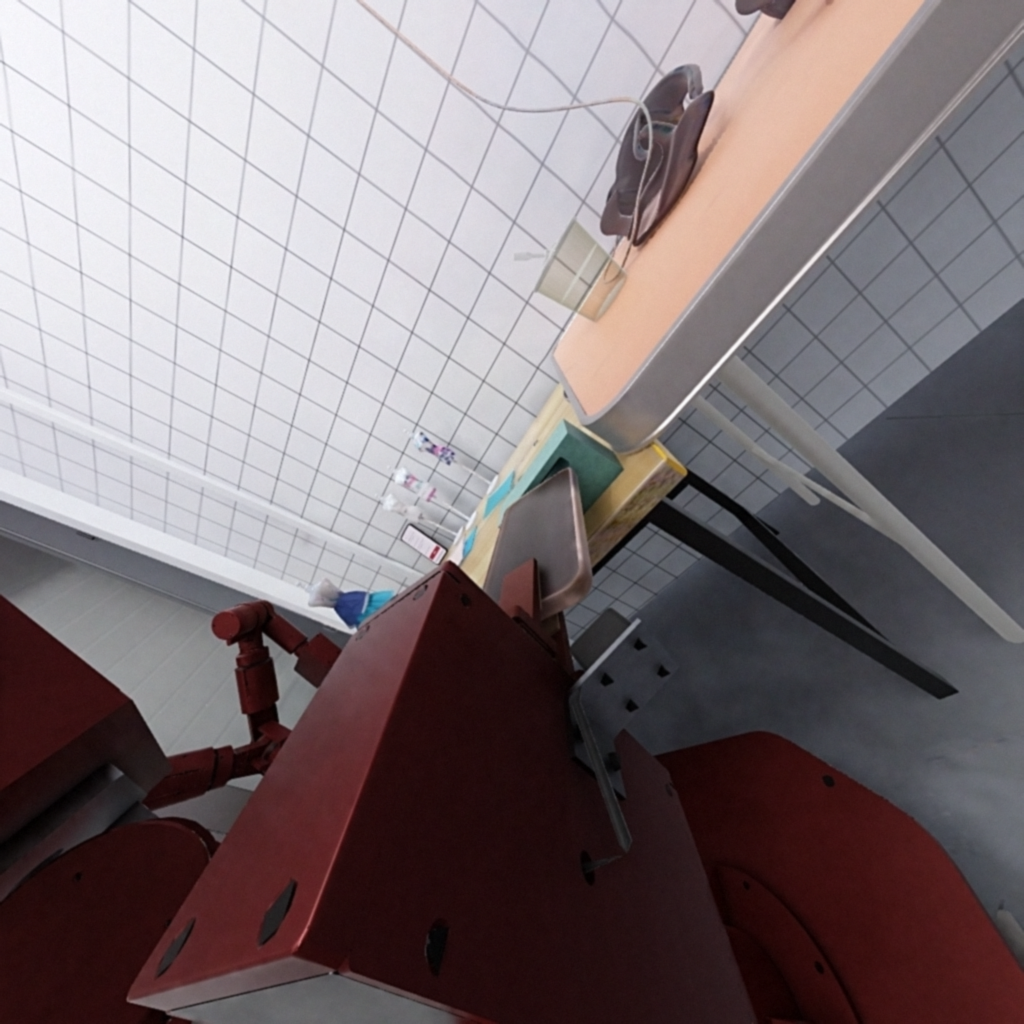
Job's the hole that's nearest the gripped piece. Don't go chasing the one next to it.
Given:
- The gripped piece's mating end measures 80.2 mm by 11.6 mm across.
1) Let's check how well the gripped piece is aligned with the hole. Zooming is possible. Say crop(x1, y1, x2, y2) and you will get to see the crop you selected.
crop(430, 420, 630, 620)
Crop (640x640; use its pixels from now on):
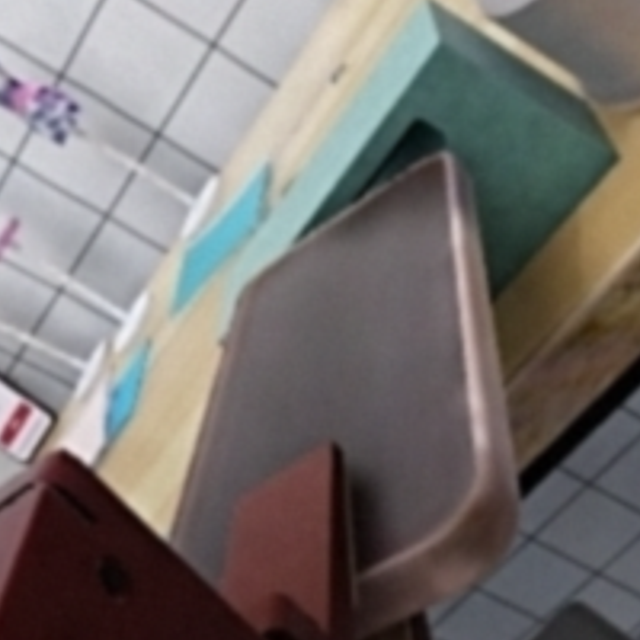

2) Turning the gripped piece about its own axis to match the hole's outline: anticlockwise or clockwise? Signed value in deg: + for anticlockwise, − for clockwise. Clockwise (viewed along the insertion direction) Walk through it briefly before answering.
Across its leading end, its midline runs from (267, 281) to (440, 165)
Matched to the hole, that would run from (292, 302) to (414, 141)
So it's rolled about 19° clockwise
Answer: 19

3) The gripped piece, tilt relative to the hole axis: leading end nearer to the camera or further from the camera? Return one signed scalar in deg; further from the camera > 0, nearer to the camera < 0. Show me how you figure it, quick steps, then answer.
If it were straight, the gripped piece would be seen about 28° from end-on
It's seen about 25° from end-on
Its rear end leans 28 - 25 = 3° nearer to the camera, so its leading end points further from the camera
Answer: 3

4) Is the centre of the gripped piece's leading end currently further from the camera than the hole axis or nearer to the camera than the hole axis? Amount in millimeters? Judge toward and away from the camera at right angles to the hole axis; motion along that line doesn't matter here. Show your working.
Leading end at (350, 225), hole at (354, 231)
Gap along the axis ≈ 2.3 mm
Pushed straight in, it lands at (350, 222)
Its miss has a component of 9.3 px nearer to the camera
Scale that way ≈ 2.88 px/mm
Offset = 9.3 / 2.88 = 3.2 mm
Answer: 3.2 mm nearer

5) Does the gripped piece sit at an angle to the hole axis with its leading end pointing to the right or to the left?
right
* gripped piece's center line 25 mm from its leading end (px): (346, 262)
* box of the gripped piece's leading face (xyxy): [256, 151, 451, 293]
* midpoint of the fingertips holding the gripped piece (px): (322, 516)
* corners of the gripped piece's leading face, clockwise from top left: (256, 268), (429, 151), (451, 179), (278, 293)
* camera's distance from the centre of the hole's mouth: 31.9 cm
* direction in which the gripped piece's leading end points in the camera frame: [0.12, -0.48, 0.87]
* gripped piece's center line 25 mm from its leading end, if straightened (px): (353, 267)
